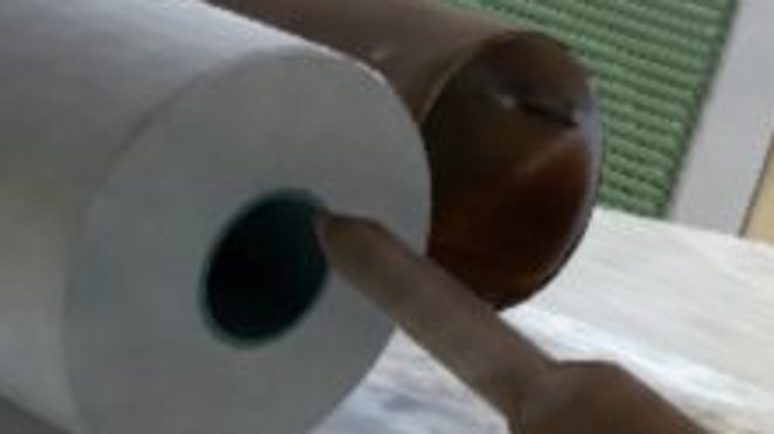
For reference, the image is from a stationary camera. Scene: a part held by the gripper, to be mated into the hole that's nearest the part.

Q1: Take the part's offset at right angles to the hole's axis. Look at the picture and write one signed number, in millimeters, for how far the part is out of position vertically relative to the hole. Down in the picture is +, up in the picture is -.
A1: -5 mm

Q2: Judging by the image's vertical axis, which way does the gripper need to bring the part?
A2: Down

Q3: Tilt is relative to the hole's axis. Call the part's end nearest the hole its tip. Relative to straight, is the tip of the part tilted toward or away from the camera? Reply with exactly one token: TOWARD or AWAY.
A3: AWAY

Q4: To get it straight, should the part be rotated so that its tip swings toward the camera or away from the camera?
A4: Toward the camera

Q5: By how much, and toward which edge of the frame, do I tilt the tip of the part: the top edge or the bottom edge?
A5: 11° toward the bottom edge

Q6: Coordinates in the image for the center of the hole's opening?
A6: [271, 269]

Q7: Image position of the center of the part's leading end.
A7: [308, 207]

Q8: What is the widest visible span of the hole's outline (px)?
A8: 156 px

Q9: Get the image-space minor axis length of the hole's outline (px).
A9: 109 px

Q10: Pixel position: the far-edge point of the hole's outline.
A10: [320, 288]

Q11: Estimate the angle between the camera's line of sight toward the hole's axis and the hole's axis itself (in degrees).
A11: 48°

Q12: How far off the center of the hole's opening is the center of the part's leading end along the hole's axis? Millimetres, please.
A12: 1 mm

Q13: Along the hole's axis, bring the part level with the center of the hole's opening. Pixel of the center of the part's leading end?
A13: [295, 202]

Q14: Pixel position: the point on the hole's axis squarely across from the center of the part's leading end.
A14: [284, 275]
